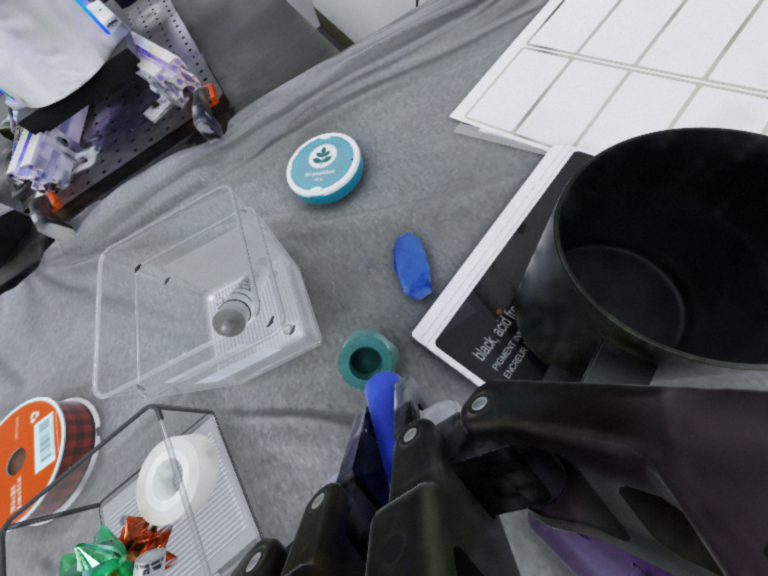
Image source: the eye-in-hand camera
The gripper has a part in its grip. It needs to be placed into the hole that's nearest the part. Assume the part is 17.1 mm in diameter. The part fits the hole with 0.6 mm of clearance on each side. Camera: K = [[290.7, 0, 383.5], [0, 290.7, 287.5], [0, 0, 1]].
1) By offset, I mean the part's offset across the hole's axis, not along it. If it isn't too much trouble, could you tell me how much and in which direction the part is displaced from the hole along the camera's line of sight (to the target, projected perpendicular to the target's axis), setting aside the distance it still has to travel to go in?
1.7 mm away from the camera

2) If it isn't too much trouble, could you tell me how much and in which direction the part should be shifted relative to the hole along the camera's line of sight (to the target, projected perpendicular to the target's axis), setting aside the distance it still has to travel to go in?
1.7 mm toward the camera

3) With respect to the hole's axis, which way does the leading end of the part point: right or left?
Left

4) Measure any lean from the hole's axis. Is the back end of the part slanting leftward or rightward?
It slants rightward.

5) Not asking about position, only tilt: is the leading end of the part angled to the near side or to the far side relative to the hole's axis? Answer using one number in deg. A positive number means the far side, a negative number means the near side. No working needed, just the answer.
-23

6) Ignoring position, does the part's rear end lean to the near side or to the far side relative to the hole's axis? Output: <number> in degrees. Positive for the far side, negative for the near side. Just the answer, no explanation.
+23
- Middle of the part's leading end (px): (383, 387)
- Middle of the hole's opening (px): (365, 363)
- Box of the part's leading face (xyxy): [364, 371, 402, 402]
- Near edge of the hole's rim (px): (364, 346)
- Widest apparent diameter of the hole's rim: 34 px
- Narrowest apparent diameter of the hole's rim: 33 px
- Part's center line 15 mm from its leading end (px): (392, 414)
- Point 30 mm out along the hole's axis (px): (364, 381)
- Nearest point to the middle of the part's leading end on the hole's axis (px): (364, 385)
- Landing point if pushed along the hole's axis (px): (380, 365)
